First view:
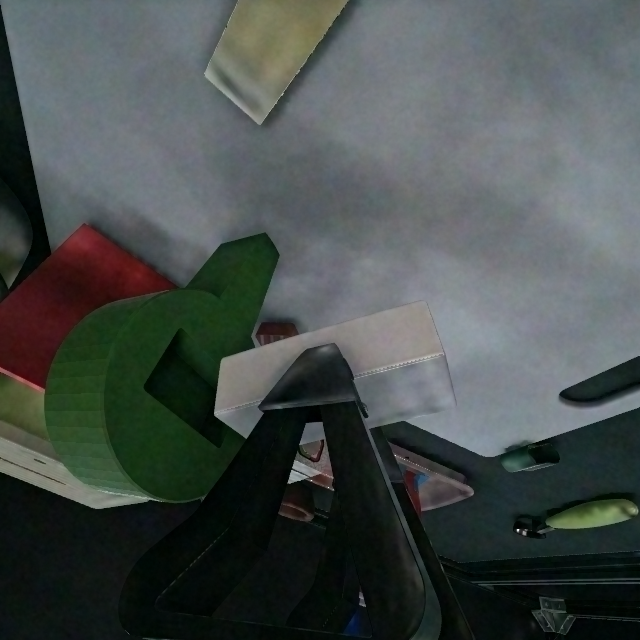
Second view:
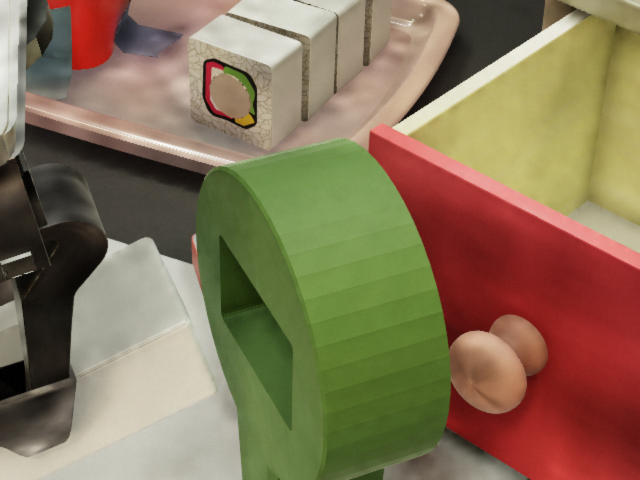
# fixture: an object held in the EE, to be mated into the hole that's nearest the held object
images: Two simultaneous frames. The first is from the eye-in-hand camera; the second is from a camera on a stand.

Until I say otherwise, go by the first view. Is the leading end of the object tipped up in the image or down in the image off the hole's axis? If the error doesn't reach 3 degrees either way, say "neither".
down
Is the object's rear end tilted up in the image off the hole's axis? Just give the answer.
yes
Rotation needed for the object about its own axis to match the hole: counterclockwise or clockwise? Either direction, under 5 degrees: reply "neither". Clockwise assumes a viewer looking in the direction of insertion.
clockwise
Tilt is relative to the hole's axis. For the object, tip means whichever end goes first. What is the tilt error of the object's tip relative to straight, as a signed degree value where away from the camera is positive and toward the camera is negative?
-13°
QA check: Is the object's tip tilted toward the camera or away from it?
The tip is tilted 13° toward the camera.
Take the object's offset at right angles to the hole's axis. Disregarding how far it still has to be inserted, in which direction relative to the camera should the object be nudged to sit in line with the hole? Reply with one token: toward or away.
toward
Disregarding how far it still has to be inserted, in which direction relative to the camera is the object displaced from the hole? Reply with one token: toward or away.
away
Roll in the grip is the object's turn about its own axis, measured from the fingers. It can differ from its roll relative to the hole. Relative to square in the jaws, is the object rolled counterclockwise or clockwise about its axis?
counterclockwise
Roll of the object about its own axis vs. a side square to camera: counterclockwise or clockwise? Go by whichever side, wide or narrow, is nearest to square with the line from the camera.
clockwise
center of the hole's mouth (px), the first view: (200, 390)
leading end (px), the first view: (242, 408)
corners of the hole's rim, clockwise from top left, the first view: (180, 326), (244, 391), (219, 449), (142, 388)
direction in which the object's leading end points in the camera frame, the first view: [-0.93, 0.28, 0.22]
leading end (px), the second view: (186, 310)
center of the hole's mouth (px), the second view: (254, 330)
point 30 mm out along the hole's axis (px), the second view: (131, 365)
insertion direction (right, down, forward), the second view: [0.91, -0.24, 0.34]
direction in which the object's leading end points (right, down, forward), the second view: [0.90, -0.43, 0.09]
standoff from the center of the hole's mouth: 12 mm
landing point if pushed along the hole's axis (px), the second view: (235, 296)
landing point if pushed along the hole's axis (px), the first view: (217, 408)
